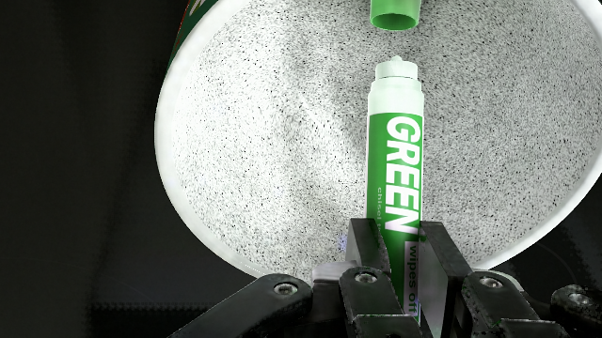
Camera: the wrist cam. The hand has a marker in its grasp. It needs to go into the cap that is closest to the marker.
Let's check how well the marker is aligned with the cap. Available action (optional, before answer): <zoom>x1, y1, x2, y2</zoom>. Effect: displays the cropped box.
<zoom>250, 0, 510, 260</zoom>
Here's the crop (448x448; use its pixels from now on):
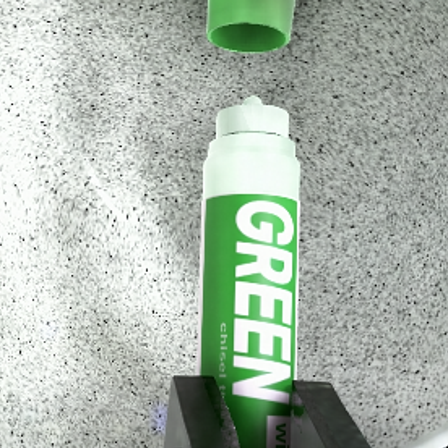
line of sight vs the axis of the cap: 68 degrees
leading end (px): (252, 96)
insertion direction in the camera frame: [0.11, -0.99, 0.11]
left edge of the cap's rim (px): (209, 36)

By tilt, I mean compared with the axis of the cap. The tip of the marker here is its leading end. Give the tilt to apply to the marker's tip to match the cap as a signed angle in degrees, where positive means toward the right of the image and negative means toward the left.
+4°

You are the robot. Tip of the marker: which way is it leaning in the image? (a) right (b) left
b
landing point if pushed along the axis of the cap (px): (257, 38)
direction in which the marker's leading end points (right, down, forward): [0.05, -0.99, 0.12]
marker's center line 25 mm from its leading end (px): (249, 225)
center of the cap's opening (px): (247, 38)

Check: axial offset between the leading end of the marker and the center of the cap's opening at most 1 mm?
no
